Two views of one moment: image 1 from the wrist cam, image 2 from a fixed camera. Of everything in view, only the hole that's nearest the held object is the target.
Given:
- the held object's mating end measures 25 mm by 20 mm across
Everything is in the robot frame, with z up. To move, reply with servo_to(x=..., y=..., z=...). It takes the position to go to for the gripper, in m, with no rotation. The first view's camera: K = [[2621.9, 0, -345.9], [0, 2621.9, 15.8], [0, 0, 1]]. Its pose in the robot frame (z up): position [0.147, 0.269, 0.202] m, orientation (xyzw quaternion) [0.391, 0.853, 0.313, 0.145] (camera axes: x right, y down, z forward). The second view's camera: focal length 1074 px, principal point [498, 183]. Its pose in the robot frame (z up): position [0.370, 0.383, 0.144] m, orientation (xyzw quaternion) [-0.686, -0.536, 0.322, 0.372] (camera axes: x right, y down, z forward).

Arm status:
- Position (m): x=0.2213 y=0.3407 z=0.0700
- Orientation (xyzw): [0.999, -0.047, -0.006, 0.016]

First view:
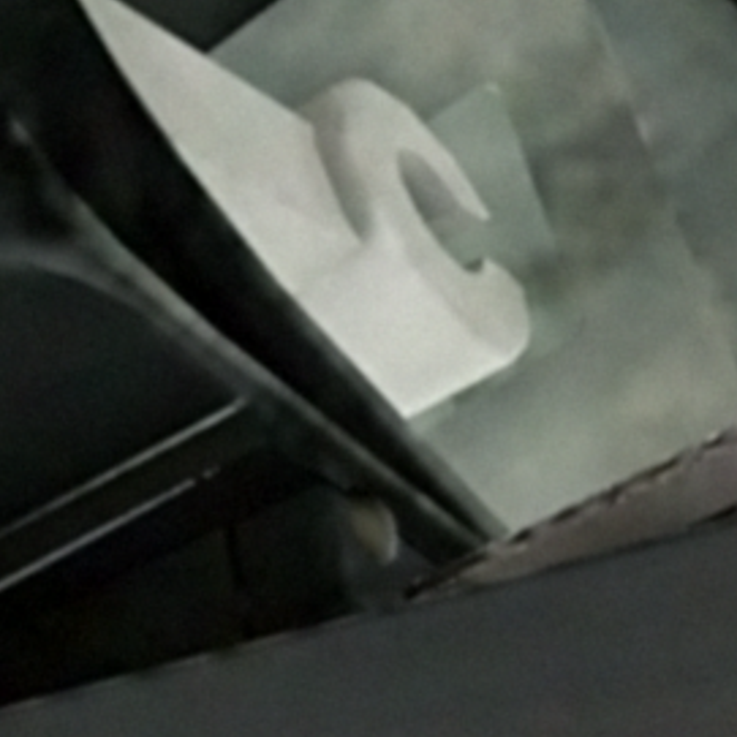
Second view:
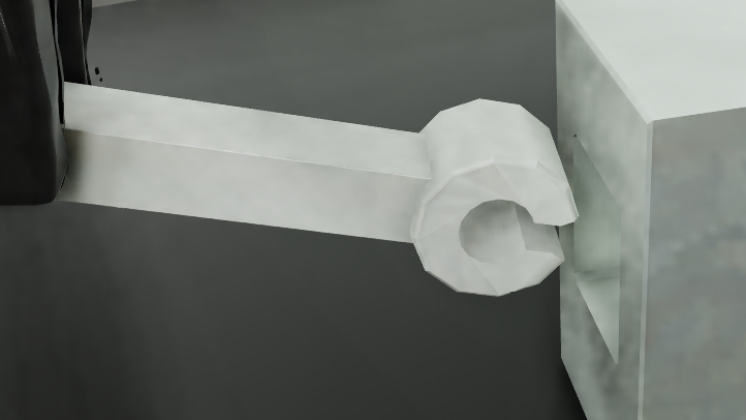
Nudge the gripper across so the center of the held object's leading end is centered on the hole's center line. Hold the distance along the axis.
servo_to(x=0.2222, y=0.3407, z=0.0616)
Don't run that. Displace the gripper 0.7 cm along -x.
servo_to(x=0.2143, y=0.3407, z=0.0700)
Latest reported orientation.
[0.999, -0.047, -0.006, 0.016]
